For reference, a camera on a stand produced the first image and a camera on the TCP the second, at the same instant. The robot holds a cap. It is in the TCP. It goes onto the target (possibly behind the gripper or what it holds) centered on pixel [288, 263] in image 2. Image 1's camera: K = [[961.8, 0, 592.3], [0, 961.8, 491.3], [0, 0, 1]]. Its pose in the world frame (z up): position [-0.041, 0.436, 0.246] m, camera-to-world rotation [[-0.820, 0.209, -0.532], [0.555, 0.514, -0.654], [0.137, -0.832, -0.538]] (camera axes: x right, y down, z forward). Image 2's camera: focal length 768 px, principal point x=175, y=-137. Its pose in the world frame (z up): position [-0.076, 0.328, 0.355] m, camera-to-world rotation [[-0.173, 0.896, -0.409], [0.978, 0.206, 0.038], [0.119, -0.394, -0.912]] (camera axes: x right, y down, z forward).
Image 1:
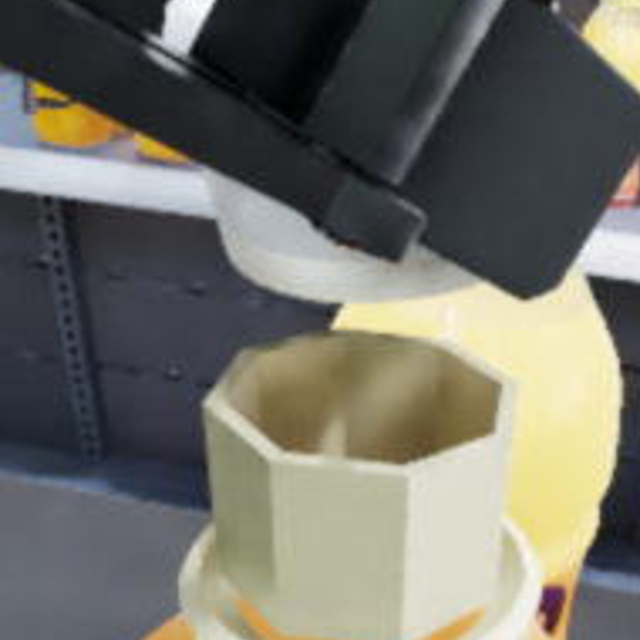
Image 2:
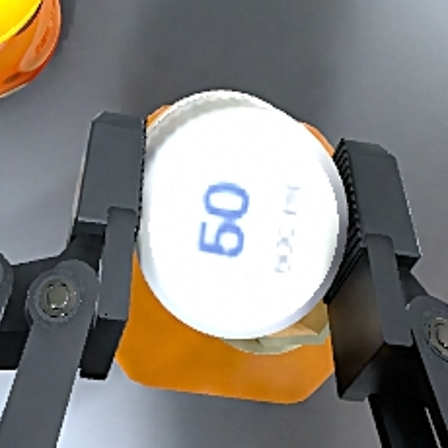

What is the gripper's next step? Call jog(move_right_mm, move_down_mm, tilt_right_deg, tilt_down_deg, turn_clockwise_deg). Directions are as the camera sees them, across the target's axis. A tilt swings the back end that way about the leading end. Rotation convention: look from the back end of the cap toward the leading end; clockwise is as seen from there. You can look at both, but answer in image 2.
jog(13.4, 12.0, 0, -13, 0)
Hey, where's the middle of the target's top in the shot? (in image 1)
x=370, y=392
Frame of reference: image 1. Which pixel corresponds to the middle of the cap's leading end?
x=400, y=218
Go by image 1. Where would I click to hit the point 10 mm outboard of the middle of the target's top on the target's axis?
x=372, y=281
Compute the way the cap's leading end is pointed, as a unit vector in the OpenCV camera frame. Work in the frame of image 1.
[0.03, 0.75, 0.66]
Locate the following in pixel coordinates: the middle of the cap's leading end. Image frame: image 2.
x=220, y=189
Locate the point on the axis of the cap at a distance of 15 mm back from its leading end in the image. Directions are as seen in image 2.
x=237, y=212
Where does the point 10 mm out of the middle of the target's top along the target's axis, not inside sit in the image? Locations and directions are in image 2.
x=303, y=268
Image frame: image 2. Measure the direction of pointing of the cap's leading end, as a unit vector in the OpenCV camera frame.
[-0.11, 0.18, 0.98]
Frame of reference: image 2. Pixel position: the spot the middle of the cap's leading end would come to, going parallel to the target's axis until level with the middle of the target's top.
x=211, y=189
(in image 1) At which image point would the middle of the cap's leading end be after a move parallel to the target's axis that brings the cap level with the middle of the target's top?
x=397, y=310
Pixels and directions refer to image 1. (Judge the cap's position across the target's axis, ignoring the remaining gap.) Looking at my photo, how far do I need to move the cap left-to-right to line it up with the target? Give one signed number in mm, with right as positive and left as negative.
-2 mm
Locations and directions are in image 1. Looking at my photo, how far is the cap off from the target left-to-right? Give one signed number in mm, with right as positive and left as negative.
+2 mm
